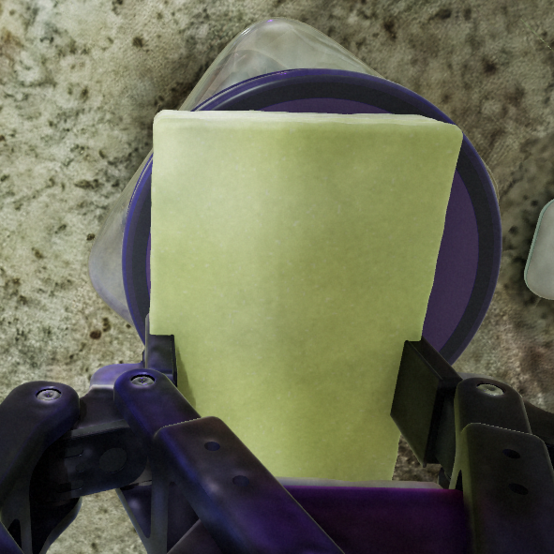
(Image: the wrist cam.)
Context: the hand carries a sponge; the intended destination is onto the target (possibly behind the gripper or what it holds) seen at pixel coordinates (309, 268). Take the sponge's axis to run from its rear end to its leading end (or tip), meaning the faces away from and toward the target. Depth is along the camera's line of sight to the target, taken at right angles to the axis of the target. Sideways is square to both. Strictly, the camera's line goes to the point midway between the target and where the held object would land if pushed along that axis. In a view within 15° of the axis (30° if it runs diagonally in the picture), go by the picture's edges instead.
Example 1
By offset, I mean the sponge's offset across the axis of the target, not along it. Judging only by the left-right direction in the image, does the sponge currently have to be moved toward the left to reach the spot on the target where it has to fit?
No
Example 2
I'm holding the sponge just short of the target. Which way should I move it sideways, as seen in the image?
Right.
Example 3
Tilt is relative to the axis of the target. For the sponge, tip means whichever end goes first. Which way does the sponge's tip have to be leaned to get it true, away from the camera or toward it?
Away
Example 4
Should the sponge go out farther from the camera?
No
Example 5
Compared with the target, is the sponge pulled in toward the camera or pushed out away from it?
Pushed out
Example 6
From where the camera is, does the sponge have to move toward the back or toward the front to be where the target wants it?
front
